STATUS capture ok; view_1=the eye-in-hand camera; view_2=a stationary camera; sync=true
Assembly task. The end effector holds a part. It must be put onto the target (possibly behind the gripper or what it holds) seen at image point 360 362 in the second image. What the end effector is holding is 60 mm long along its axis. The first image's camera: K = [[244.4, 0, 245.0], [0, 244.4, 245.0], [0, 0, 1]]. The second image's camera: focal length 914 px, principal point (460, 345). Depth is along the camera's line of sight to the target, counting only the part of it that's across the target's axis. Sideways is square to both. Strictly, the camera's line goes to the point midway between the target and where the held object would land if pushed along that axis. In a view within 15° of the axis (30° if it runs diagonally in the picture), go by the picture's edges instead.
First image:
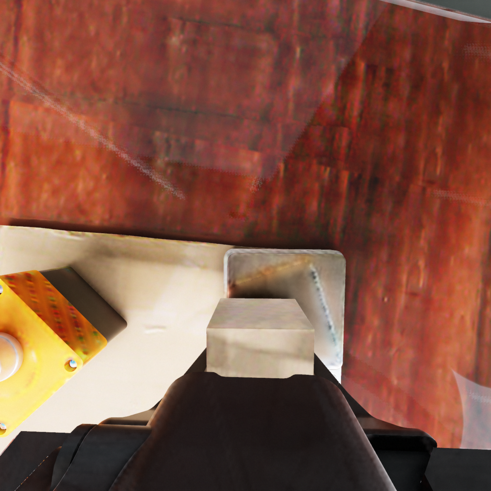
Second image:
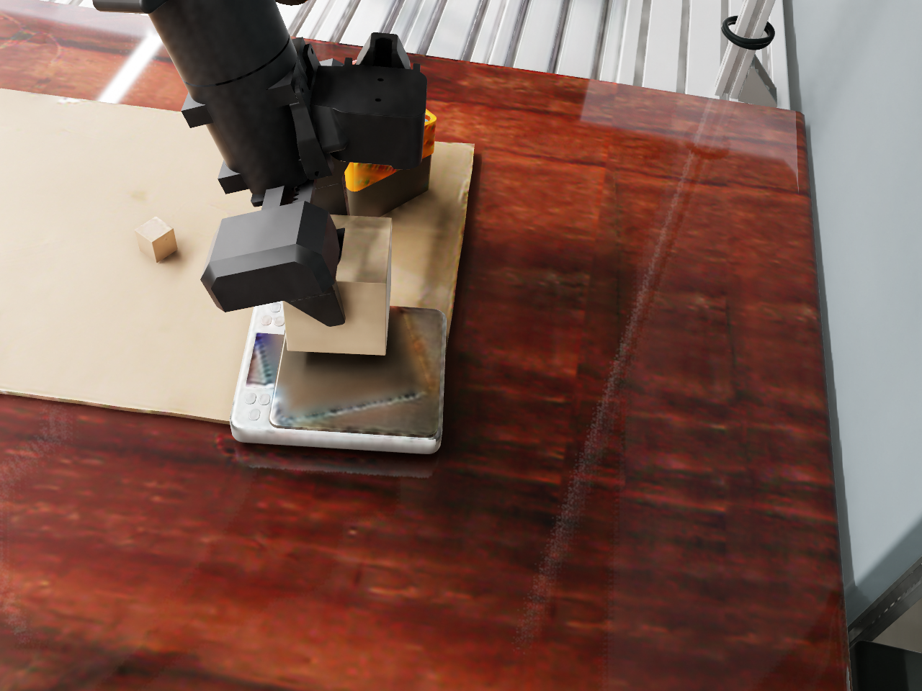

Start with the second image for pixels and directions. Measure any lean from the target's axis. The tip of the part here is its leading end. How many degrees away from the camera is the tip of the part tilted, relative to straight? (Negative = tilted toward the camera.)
-4°
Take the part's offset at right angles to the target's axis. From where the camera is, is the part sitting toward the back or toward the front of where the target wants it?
back
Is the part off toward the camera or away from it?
away
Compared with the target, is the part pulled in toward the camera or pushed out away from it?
Pushed out
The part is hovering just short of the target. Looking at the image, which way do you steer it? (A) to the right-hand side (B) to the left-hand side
A
